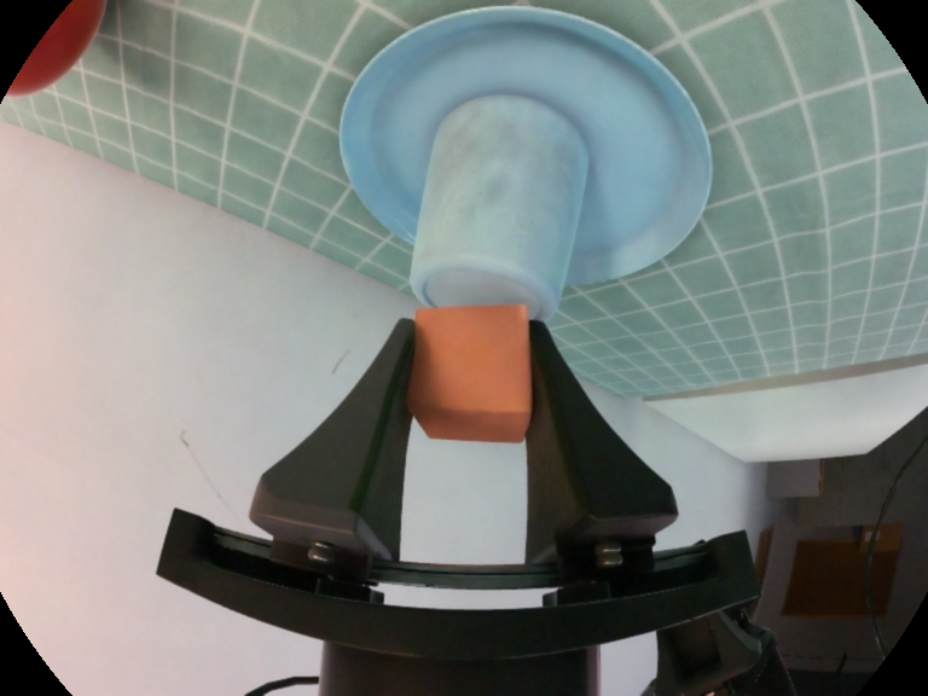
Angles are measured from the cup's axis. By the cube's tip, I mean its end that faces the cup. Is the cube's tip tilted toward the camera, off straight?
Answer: No.
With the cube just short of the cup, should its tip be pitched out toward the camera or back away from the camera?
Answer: Out toward the camera
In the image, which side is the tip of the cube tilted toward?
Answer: Left
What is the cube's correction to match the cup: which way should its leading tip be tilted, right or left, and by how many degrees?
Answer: Right, 8.3 degrees
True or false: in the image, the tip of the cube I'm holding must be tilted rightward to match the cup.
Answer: True
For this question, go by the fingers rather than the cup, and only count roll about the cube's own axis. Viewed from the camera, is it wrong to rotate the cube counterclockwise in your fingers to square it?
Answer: Yes
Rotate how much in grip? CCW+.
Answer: -7.6°
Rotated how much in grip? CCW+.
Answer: +7.6°
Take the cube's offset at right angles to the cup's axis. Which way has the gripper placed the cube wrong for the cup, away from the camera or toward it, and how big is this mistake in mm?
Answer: Toward the camera, 3.9 mm.
